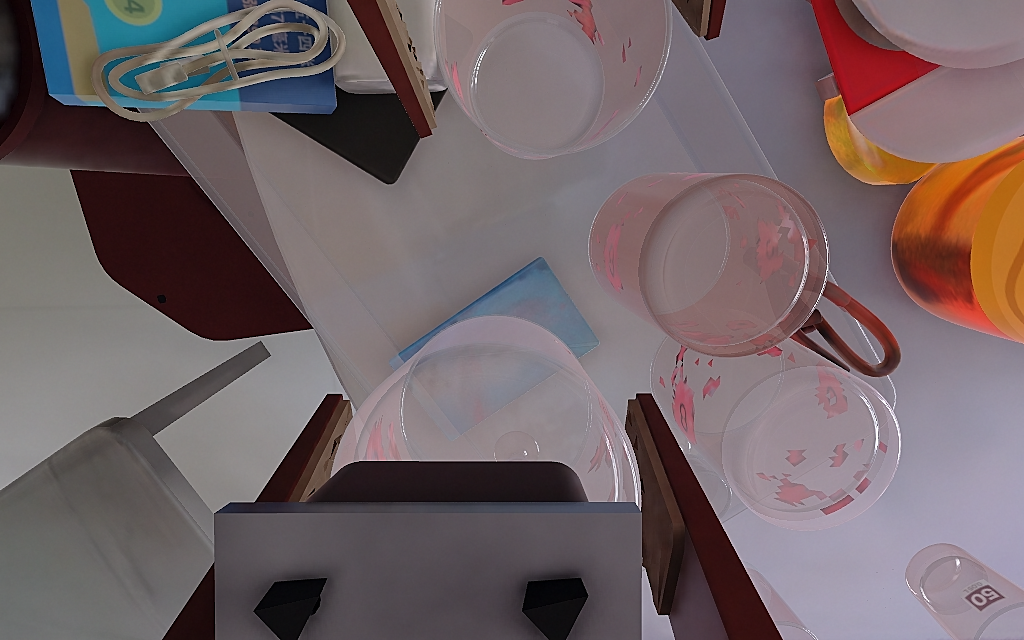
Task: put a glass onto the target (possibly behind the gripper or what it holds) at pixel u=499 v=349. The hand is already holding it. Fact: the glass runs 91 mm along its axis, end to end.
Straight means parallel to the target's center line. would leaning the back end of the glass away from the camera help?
yes

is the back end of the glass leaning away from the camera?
no

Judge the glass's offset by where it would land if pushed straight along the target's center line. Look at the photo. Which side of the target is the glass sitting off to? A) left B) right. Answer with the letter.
A
